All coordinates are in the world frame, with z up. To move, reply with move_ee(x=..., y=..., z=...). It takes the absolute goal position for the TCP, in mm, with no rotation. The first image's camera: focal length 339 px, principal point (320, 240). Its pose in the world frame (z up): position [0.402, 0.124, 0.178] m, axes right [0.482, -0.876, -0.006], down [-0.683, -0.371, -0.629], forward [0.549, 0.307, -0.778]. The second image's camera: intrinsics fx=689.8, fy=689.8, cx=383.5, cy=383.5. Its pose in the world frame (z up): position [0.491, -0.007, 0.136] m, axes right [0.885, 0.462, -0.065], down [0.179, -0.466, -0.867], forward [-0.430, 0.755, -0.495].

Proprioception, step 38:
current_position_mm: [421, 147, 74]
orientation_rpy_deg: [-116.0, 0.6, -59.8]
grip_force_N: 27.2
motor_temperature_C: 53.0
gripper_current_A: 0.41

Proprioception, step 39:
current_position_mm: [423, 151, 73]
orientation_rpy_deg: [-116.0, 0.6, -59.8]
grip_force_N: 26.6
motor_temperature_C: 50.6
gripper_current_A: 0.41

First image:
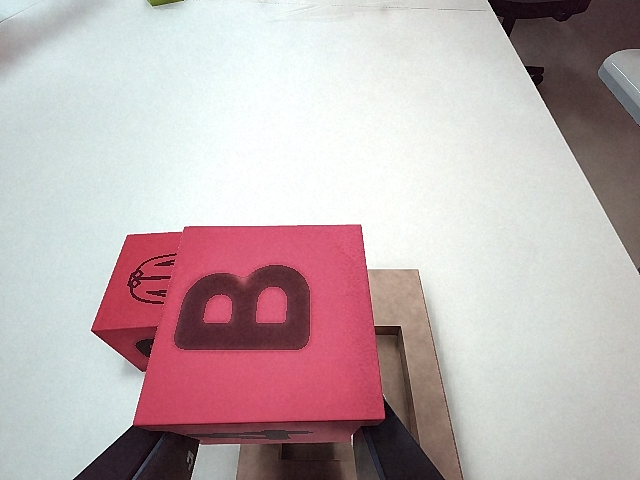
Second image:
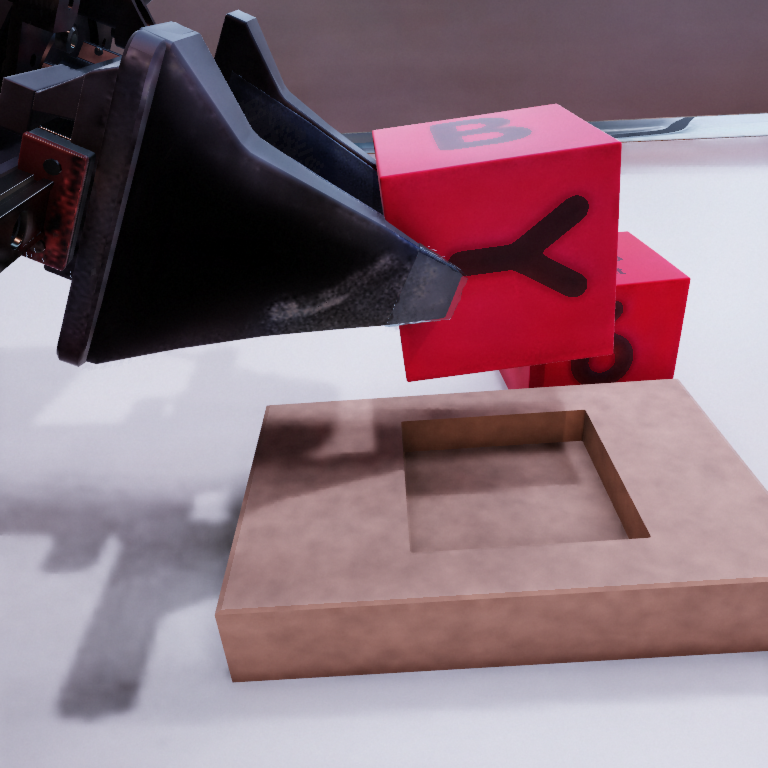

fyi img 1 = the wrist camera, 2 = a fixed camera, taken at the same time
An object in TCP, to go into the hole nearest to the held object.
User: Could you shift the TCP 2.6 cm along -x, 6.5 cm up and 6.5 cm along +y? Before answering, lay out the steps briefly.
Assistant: Now at [423, 151, 73]
Move by [-26, 65, 65]
x: 423 - 26 = 397
y: 151 + 65 = 216
z: 73 + 65 = 138
Final answer: move_ee(x=397, y=216, z=138)
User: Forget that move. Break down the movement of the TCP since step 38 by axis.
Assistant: [2, 4, -1]
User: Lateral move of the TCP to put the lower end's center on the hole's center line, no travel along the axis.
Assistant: move_ee(x=436, y=130, z=73)
